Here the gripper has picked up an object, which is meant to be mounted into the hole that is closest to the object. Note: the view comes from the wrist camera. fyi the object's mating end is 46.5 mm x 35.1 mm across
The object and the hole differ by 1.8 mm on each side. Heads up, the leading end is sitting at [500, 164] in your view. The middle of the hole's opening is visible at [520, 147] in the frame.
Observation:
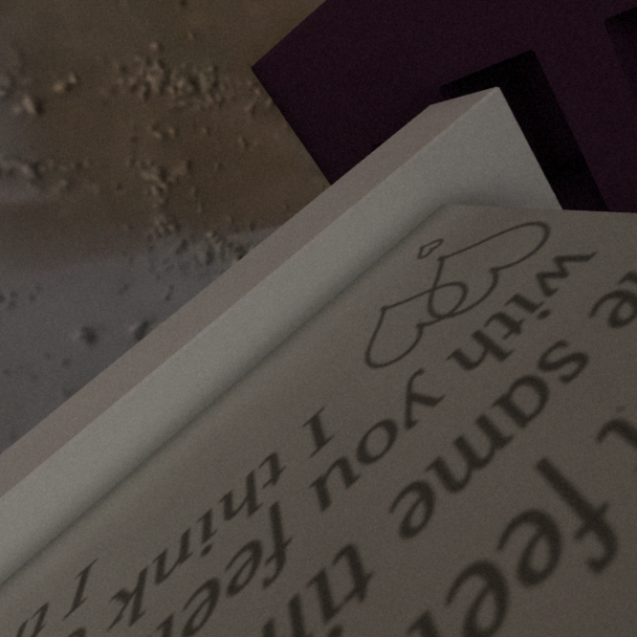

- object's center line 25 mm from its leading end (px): [439, 217]
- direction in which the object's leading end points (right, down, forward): [0.74, -0.65, 0.17]
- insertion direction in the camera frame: [0.69, -0.66, 0.30]
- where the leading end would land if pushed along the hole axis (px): [513, 152]

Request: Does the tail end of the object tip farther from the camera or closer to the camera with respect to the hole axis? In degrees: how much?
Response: 7 deg farther

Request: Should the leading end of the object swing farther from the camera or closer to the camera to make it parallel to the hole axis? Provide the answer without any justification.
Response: farther

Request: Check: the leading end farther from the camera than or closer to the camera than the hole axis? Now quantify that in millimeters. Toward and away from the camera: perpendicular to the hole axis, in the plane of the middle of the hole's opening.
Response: 3.4 mm farther

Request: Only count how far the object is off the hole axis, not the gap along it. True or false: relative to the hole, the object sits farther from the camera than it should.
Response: True
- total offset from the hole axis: 3.4 mm
